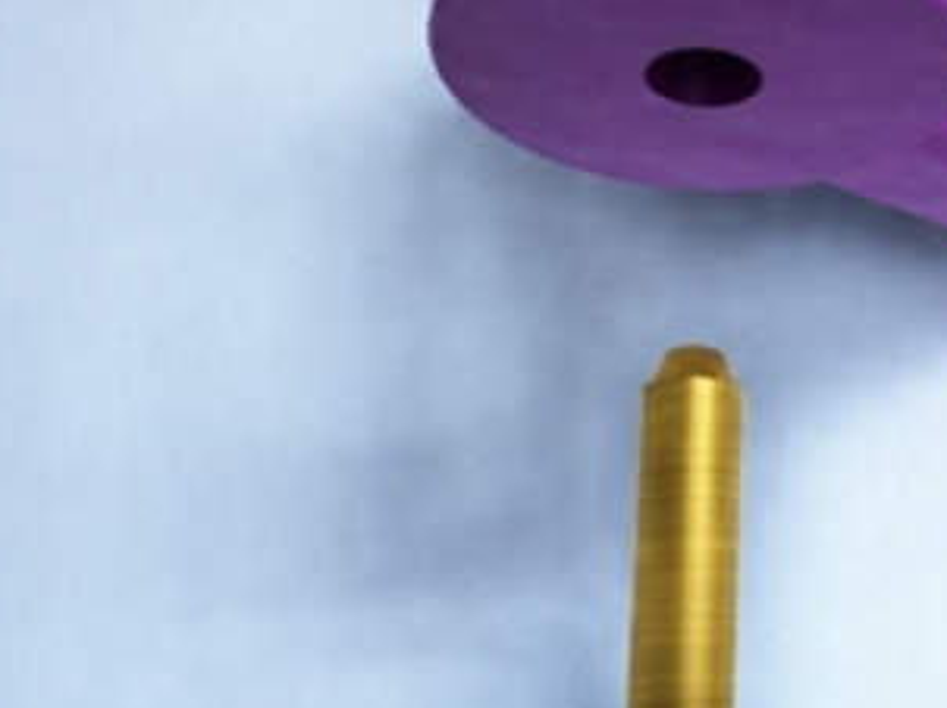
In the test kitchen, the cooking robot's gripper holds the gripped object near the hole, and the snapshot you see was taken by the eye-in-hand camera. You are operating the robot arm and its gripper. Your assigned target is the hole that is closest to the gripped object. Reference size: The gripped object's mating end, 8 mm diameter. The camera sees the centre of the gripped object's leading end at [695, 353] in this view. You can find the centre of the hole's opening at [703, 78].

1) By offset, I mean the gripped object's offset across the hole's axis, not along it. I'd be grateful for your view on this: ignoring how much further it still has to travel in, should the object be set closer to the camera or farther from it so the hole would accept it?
closer
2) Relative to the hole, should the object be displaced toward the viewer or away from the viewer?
Toward the viewer
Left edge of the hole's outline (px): [644, 75]
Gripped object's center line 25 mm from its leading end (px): [682, 672]
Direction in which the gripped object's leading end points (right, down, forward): [0.01, -0.96, 0.27]
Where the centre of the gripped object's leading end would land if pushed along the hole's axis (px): [701, 152]
